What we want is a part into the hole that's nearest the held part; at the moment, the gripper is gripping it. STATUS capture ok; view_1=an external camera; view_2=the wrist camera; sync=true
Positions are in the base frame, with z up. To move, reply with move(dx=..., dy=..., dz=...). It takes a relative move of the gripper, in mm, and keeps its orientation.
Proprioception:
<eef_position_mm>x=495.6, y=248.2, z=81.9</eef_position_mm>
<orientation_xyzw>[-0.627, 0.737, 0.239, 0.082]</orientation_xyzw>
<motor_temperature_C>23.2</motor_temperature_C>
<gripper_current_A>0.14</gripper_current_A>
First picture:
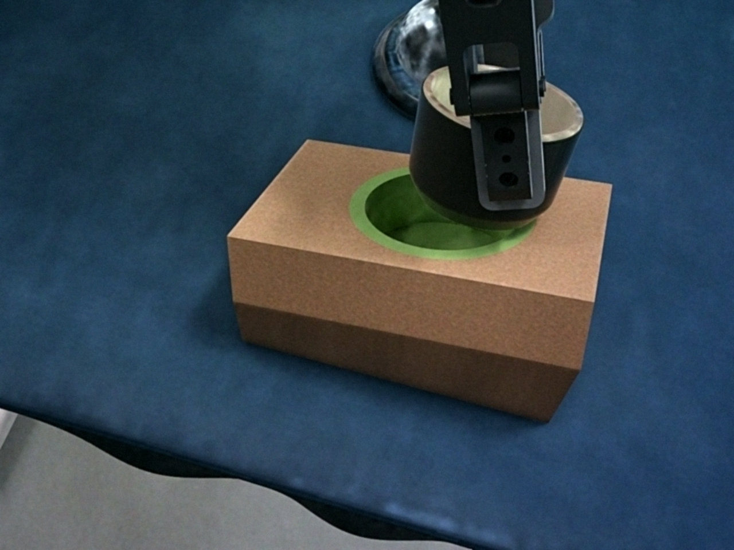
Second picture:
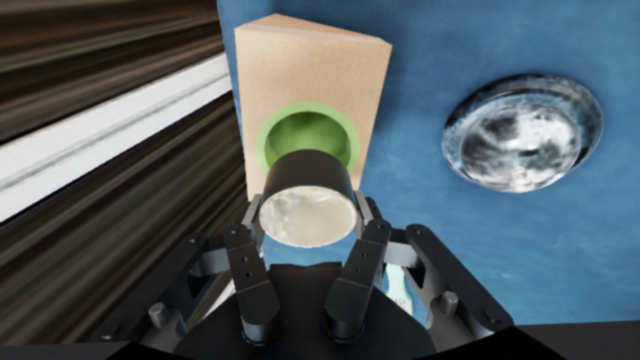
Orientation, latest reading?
[-0.627, 0.737, 0.239, 0.082]
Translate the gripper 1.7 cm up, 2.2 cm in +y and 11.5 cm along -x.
move(dx=-115.0, dy=22.0, dz=17.0)
